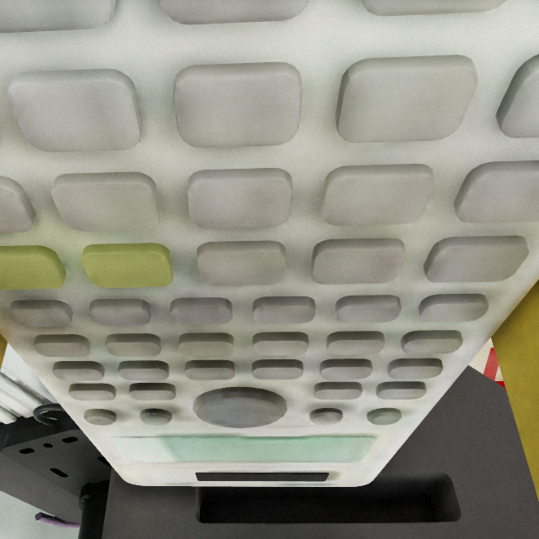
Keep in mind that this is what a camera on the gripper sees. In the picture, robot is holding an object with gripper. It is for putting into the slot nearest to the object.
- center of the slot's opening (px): (324, 497)
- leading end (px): (246, 469)
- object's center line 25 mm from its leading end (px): (245, 446)
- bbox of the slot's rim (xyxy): [194, 472, 464, 524]
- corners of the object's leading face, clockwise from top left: (139, 451), (355, 452), (359, 488), (135, 486)
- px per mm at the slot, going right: 3.2
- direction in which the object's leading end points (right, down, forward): [0.05, 0.50, 0.86]
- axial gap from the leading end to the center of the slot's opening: 0.002 m
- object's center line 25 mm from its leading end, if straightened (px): (246, 433)
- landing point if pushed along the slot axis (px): (246, 472)
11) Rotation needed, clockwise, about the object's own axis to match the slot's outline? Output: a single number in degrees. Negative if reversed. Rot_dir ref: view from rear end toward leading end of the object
-1
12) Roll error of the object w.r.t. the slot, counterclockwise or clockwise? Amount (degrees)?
1 degree clockwise
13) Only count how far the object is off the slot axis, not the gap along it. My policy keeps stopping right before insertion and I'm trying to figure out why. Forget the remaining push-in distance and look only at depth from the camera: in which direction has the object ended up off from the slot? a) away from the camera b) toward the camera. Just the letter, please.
a
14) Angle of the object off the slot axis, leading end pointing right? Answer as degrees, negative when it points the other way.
-1
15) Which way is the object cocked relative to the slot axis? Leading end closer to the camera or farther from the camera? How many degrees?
9 degrees farther
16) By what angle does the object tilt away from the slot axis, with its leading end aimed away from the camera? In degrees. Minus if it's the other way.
+9
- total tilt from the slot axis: 9 degrees
